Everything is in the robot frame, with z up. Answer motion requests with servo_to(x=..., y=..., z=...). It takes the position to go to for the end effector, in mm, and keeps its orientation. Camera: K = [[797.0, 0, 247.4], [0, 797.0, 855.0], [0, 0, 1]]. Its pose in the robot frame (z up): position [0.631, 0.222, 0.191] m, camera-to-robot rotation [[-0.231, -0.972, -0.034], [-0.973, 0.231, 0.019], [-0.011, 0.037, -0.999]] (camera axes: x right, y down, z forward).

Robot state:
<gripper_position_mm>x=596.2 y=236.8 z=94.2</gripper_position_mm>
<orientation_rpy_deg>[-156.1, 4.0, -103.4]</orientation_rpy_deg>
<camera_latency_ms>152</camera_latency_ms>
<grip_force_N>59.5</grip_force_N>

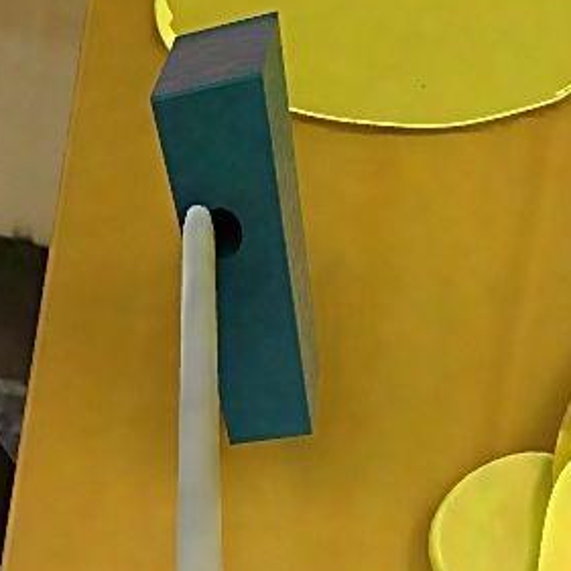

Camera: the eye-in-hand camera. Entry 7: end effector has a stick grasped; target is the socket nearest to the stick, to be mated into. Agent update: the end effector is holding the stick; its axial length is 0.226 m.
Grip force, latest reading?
59.5 N

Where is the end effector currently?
x=596.2 y=236.8 z=94.2
